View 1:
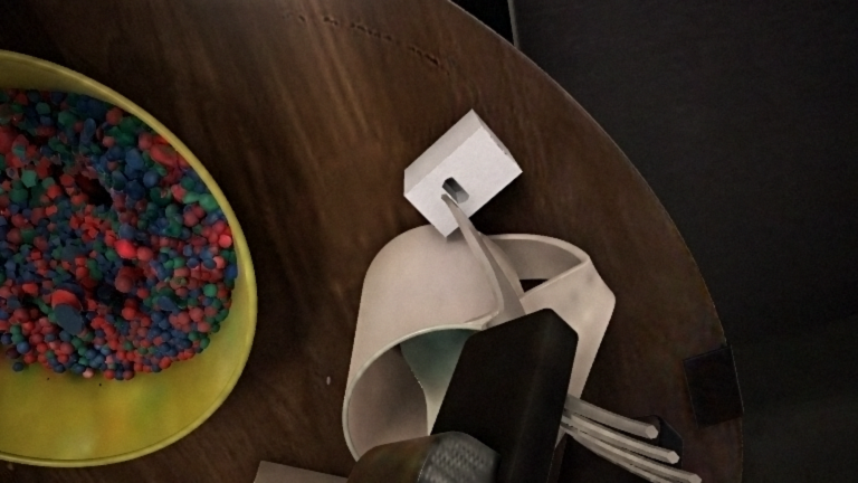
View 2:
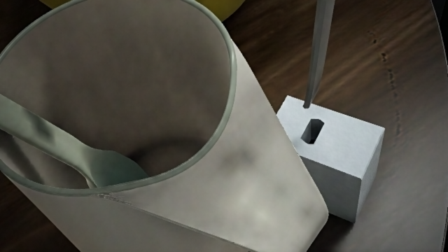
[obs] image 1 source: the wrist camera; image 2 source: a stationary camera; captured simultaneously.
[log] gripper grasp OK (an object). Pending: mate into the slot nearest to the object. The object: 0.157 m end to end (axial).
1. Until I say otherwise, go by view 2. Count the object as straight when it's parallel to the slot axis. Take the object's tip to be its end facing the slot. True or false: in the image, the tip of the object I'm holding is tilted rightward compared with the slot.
False
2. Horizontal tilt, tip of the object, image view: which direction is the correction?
Right
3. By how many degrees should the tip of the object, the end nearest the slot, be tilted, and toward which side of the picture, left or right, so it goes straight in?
5° to the right
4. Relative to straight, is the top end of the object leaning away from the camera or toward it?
It leans 4 degrees toward the camera.
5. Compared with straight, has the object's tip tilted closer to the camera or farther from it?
Farther from the camera.
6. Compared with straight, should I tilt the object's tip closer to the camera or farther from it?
Closer to the camera.
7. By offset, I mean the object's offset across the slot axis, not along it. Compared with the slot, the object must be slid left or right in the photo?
Right
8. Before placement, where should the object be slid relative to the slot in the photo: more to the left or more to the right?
It should be slid more to the right.
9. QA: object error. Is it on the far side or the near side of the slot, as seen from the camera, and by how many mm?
Far side, 3 mm
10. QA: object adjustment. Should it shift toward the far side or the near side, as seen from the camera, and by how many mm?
Near side, 3 mm
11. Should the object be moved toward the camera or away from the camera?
toward the camera
